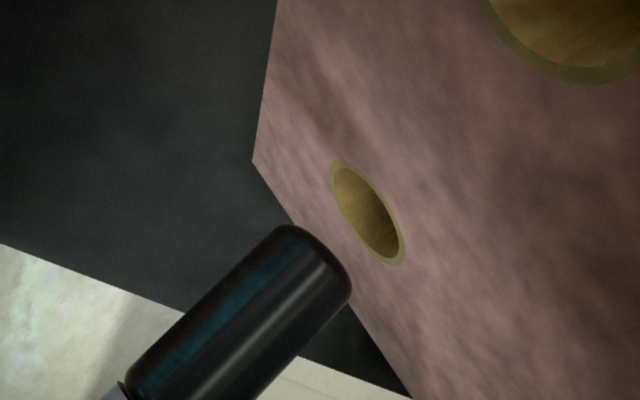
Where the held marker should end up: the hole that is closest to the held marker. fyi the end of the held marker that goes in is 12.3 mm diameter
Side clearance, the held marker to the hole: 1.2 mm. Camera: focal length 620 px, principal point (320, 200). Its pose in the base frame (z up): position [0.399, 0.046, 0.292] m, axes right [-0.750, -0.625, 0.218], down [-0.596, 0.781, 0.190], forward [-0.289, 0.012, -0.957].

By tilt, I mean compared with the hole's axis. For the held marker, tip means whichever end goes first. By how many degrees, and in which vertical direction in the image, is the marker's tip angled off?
12° up

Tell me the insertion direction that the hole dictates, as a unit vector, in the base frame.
[-0.41, -0.89, -0.22]

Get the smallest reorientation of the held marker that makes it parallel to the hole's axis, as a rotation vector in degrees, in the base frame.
[-2, 4, -12]

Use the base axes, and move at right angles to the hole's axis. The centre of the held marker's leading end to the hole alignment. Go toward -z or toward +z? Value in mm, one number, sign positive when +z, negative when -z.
-10

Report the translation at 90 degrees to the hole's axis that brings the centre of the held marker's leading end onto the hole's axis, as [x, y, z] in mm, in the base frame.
[-1.1, 2.9, -9.8]

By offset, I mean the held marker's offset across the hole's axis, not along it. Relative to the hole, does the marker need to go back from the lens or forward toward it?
Back from the lens, 10 mm.

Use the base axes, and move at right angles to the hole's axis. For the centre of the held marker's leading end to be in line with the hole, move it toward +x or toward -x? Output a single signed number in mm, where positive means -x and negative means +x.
1

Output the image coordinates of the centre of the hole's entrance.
(365, 213)

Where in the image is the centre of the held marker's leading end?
(321, 254)

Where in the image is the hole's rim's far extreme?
(350, 223)

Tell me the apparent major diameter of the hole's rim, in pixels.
105 px

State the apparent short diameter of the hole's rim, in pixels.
38 px

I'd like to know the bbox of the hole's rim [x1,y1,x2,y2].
[334, 167, 398, 258]

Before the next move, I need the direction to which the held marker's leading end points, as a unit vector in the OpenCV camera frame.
[0.68, -0.66, 0.30]

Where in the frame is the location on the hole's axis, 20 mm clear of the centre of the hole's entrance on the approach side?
(245, 289)

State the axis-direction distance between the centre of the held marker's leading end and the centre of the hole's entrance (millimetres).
12 mm

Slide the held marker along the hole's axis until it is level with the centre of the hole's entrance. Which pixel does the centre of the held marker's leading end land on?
(395, 206)

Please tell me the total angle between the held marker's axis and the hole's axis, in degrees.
12 degrees
